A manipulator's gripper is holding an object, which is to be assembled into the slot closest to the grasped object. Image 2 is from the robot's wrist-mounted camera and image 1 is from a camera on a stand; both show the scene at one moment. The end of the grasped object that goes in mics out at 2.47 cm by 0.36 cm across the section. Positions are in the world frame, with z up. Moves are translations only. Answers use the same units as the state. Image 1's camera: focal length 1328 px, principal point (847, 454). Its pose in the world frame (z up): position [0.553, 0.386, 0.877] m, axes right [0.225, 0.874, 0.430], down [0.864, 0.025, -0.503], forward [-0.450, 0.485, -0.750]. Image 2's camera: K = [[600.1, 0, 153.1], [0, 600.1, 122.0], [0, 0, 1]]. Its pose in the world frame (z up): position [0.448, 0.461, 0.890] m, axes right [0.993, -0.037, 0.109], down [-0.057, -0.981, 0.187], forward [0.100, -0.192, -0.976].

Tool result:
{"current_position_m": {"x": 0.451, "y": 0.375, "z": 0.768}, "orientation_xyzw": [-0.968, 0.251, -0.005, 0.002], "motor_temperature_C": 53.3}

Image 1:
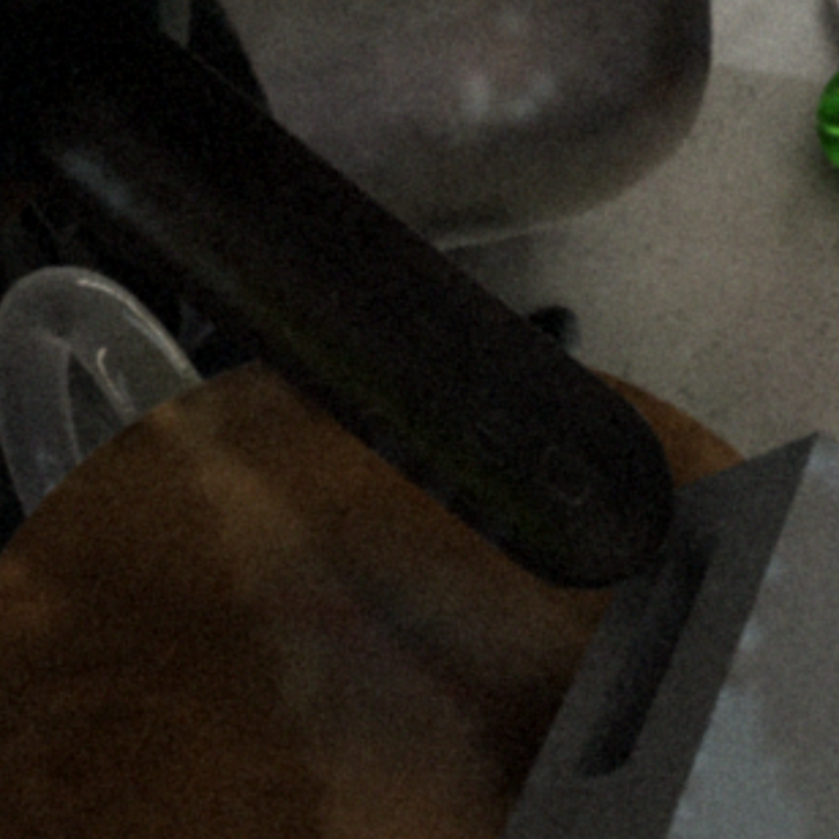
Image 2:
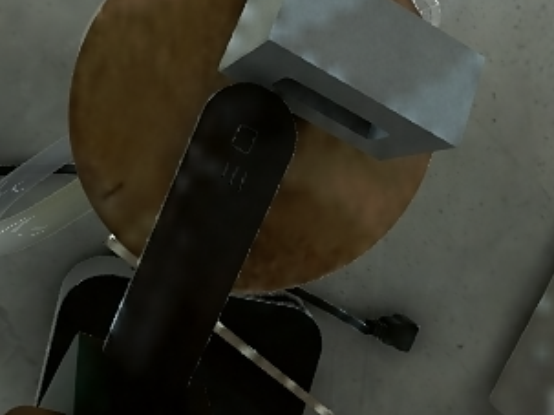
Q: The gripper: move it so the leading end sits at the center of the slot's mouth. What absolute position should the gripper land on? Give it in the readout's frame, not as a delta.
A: {"x": 0.465, "y": 0.370, "z": 0.773}

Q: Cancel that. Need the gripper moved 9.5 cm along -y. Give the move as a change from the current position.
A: {"x": 0.000, "y": -0.095, "z": 0.000}
